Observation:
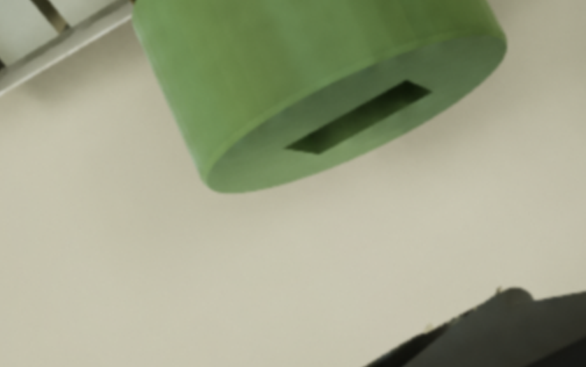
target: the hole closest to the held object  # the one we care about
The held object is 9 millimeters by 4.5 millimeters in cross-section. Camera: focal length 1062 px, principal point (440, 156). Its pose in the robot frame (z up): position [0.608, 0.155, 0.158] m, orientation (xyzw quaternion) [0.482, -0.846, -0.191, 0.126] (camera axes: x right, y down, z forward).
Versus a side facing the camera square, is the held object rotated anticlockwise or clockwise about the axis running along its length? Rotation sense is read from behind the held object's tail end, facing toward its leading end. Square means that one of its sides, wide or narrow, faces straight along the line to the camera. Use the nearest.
anticlockwise
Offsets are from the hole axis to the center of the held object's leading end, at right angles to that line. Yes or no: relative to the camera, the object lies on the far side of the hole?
Yes
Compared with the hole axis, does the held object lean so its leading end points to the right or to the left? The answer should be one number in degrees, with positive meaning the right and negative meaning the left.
-3
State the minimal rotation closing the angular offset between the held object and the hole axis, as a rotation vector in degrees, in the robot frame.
[0, 11, 0]
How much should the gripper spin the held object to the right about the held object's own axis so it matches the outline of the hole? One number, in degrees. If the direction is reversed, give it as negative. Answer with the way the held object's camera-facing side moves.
-2
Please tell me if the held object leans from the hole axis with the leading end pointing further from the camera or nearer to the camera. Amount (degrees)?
nearer, 11 degrees
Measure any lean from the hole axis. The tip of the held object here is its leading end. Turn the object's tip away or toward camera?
away
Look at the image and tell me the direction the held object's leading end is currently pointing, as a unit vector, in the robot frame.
[0.92, 0.01, -0.38]
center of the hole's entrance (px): (360, 119)
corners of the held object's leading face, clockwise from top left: (427, 324), (501, 286), (498, 295), (420, 336)
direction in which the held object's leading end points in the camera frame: [-0.48, -0.87, -0.02]
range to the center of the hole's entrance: 10.9 cm
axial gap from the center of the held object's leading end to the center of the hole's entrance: 21.8 mm
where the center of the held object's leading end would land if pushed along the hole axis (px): (371, 124)
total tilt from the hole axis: 11 degrees
